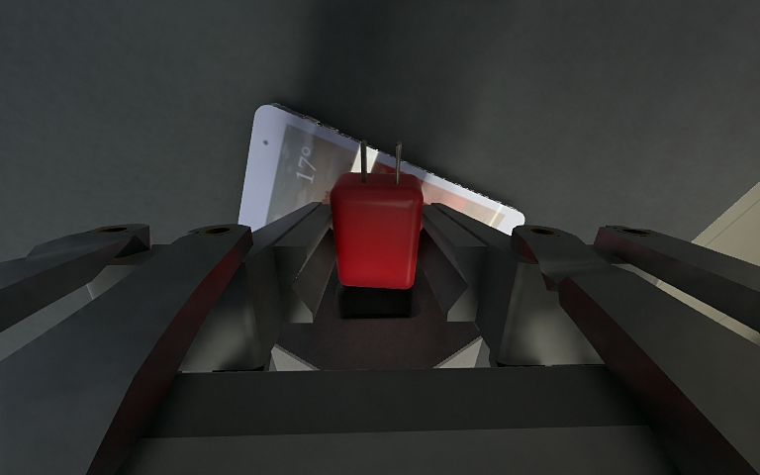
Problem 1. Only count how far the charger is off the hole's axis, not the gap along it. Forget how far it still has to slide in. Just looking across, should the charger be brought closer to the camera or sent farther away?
closer
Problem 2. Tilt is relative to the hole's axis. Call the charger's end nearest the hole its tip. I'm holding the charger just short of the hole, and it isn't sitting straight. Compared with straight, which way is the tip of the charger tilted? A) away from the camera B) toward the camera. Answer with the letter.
A
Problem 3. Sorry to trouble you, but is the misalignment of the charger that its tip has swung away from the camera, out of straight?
Yes
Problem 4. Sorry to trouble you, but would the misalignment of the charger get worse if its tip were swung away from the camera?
Yes
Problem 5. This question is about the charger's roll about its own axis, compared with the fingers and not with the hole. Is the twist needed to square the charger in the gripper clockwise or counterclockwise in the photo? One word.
counterclockwise
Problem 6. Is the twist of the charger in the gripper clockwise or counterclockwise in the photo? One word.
clockwise
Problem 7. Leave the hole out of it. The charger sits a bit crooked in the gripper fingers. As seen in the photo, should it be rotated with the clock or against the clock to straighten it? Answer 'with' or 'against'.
against
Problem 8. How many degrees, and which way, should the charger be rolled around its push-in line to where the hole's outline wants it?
6° counterclockwise.
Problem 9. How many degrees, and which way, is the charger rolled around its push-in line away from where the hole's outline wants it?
6° clockwise.
